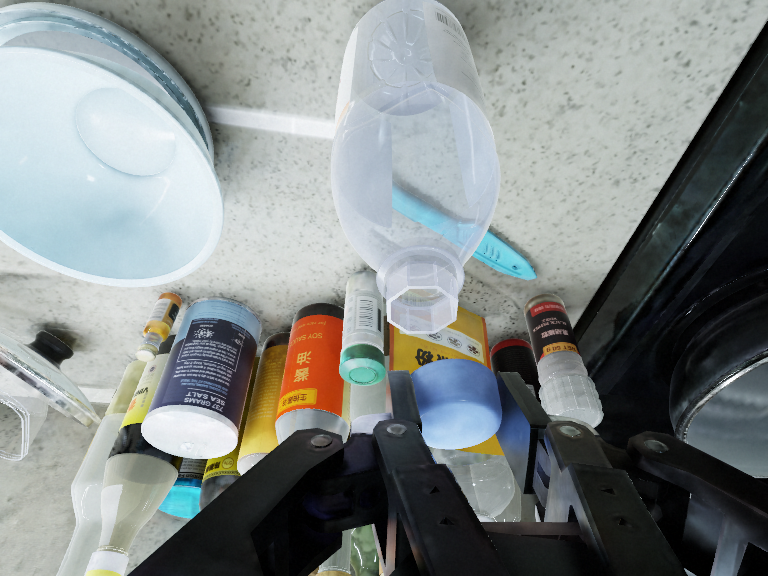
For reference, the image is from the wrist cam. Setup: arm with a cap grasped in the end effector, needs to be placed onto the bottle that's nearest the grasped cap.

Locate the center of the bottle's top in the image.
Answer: (421, 311)

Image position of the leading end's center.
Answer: (449, 387)

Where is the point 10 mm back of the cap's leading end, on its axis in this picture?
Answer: (453, 412)

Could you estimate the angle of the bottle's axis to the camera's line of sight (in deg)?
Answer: 47

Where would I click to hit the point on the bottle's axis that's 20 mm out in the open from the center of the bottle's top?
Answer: (424, 356)

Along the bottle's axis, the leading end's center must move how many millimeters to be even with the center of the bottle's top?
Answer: 22.1 mm

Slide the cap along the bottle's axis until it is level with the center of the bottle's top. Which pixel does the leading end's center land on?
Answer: (444, 337)

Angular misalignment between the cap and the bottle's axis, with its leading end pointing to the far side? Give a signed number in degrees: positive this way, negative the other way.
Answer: +2

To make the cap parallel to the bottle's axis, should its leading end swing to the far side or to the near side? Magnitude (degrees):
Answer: 2 degrees to the near side

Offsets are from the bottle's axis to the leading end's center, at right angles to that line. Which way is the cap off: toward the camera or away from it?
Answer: Away from the camera, 15.8 mm.

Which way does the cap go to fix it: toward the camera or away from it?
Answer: Toward the camera, 15.8 mm.

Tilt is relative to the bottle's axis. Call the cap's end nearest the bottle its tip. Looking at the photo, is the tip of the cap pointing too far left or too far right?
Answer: It's pointing too far left.

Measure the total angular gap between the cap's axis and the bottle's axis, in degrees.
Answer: 2

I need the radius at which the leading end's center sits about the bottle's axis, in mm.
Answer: 17.4
